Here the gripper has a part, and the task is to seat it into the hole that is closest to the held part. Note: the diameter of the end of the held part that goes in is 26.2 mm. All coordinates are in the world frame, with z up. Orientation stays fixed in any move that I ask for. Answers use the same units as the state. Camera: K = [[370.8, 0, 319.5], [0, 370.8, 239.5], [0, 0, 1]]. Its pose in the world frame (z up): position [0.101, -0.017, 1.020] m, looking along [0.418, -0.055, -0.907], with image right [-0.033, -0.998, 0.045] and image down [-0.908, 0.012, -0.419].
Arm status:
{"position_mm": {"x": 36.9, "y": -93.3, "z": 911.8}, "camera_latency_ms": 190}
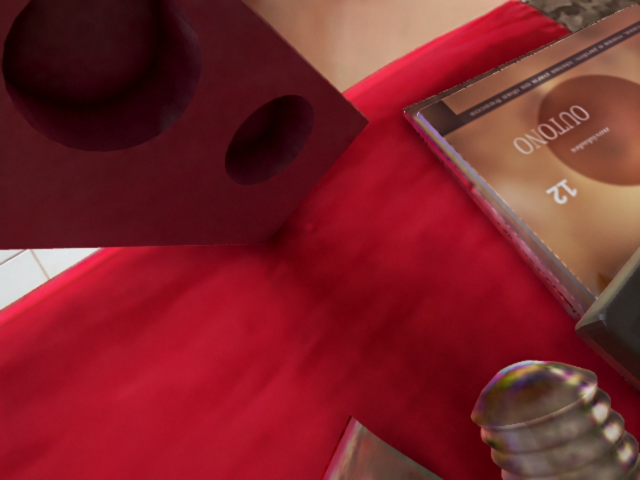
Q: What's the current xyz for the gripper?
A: {"x": 36.9, "y": -93.3, "z": 911.8}
